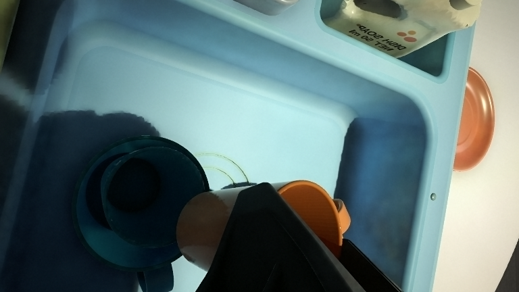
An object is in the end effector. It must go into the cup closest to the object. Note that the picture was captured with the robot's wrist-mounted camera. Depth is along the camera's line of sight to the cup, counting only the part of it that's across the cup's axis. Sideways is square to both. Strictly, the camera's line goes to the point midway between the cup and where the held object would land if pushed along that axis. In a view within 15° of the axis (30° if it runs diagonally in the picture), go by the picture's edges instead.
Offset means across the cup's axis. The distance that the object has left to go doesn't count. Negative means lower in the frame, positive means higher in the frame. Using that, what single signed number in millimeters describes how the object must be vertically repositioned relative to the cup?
+1.3 mm

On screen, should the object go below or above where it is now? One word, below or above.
above

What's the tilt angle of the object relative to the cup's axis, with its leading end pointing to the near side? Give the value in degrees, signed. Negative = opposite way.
9.7

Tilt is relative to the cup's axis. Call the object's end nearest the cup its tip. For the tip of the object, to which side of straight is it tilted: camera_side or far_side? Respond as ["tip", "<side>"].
["tip", "camera_side"]

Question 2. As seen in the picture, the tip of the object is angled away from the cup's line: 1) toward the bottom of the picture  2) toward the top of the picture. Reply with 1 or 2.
1

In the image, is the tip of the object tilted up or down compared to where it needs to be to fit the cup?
down

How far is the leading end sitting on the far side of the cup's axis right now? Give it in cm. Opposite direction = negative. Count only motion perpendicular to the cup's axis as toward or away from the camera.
2.31

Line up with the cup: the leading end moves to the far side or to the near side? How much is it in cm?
Near side, 2.31 cm

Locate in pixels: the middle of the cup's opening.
(157, 197)

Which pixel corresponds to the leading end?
(207, 228)

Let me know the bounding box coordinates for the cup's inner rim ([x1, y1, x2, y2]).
[107, 150, 201, 245]

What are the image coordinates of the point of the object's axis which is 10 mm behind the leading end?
(222, 231)

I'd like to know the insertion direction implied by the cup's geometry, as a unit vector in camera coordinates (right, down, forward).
[-0.48, -0.02, 0.88]

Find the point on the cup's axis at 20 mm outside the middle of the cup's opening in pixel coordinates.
(171, 204)

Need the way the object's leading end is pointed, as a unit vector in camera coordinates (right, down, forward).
[-0.67, 0.05, 0.74]

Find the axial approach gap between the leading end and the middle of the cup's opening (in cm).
0.64 cm

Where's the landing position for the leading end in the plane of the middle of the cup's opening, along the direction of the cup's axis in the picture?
(201, 225)
